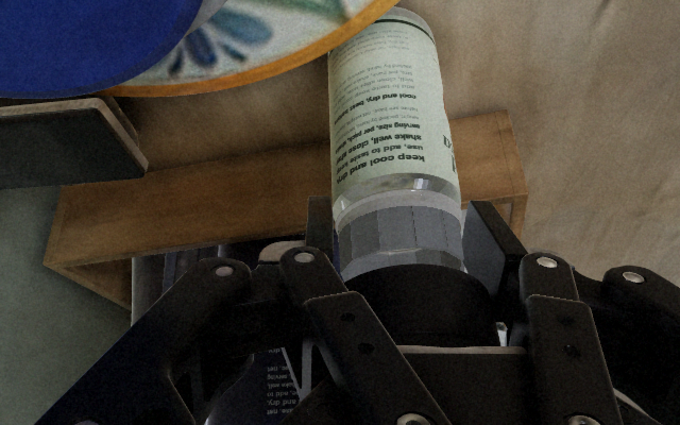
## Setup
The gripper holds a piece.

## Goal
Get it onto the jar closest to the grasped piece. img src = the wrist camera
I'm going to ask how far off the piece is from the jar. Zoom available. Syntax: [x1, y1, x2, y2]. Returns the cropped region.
[240, 50, 570, 380]
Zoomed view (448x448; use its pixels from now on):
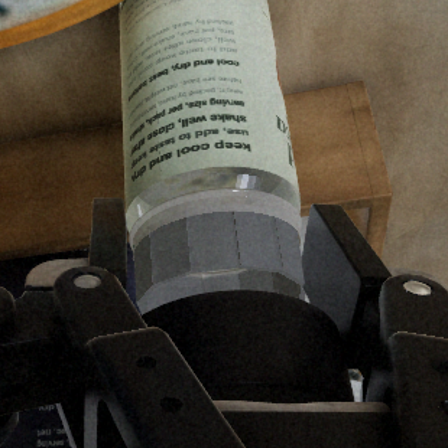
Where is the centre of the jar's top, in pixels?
(222, 301)
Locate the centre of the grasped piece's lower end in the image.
(224, 354)
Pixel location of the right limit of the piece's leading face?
(341, 343)
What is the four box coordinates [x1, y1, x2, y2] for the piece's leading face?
[111, 289, 340, 405]
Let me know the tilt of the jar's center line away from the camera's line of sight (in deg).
68°
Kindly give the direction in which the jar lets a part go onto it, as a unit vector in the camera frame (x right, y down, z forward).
[-0.05, -0.88, 0.48]
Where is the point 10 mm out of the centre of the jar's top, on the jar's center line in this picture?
(226, 339)
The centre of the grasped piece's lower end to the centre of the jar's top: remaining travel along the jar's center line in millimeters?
20 mm
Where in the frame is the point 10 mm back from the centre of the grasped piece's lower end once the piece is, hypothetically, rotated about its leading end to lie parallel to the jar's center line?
(229, 401)
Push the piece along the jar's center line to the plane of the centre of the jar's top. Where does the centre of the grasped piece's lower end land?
(215, 269)
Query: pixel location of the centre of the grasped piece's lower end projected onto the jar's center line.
(231, 380)
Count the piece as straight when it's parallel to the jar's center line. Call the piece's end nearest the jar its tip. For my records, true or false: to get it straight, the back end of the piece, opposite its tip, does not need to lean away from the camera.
False
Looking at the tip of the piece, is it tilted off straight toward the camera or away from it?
Away
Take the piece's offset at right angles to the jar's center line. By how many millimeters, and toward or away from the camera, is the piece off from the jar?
20 mm toward the camera.
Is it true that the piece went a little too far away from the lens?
No
